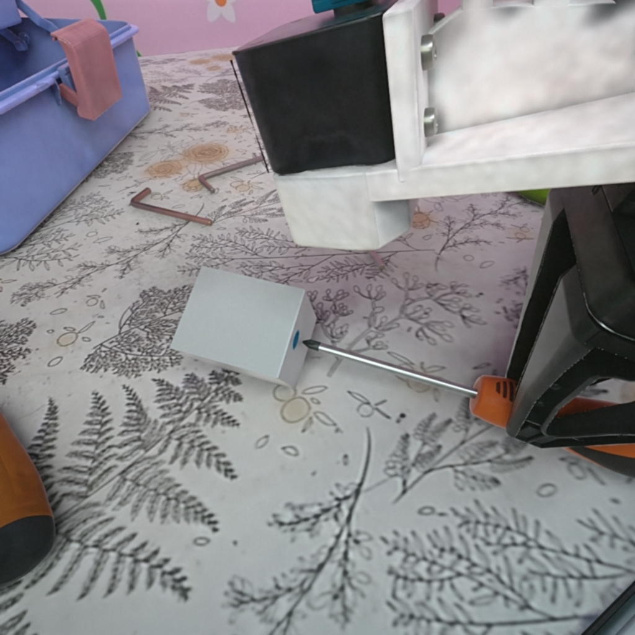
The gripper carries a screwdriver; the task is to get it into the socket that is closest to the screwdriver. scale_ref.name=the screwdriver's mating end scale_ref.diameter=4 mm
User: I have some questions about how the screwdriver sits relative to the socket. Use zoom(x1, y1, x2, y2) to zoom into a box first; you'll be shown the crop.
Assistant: zoom(280, 300, 380, 400)
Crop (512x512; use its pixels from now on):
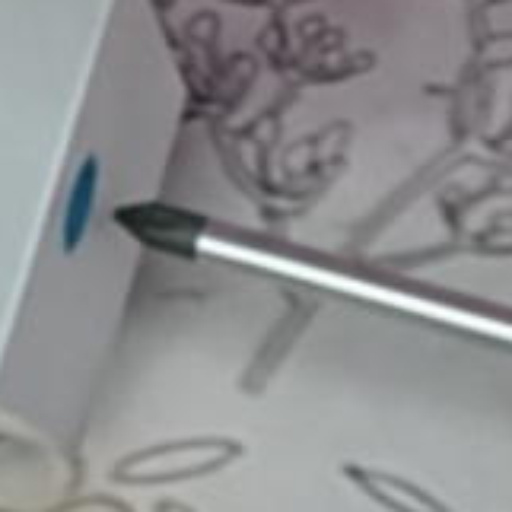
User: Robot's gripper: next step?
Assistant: Tilt the screwdriver's back end 2° up in the image, pivoting on its leading end. Move the screwdriver 11.4 mm towards the camera. Then push it straight in.
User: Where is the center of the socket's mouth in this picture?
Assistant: (80, 203)
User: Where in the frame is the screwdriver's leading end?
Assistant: (114, 212)
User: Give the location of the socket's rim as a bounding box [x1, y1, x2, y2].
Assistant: [66, 162, 94, 244]
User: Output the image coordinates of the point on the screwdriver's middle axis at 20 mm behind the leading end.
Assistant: (347, 283)
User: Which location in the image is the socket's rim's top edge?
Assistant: (91, 162)
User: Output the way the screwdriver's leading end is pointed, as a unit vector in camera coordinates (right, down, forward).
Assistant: [-0.95, -0.28, 0.17]
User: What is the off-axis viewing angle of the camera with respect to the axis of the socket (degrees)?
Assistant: 77
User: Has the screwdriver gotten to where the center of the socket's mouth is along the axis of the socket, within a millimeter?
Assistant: yes
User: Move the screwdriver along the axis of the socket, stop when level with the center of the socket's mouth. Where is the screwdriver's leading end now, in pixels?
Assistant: (111, 211)
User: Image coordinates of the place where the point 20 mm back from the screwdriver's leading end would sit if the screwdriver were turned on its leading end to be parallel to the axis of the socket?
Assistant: (349, 273)
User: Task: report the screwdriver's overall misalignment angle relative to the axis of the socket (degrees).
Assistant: 3
